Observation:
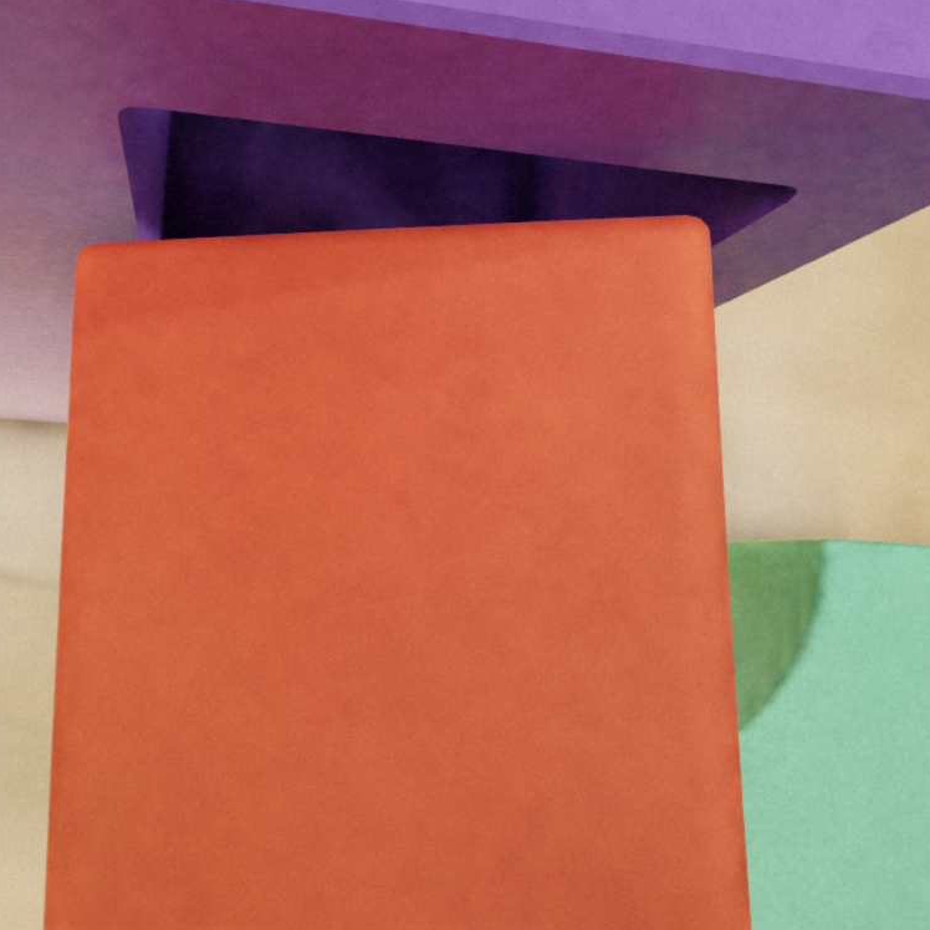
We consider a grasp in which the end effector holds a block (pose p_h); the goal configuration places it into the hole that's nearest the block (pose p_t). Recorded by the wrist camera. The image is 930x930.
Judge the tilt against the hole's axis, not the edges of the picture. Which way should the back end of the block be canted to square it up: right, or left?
It should be canted left.
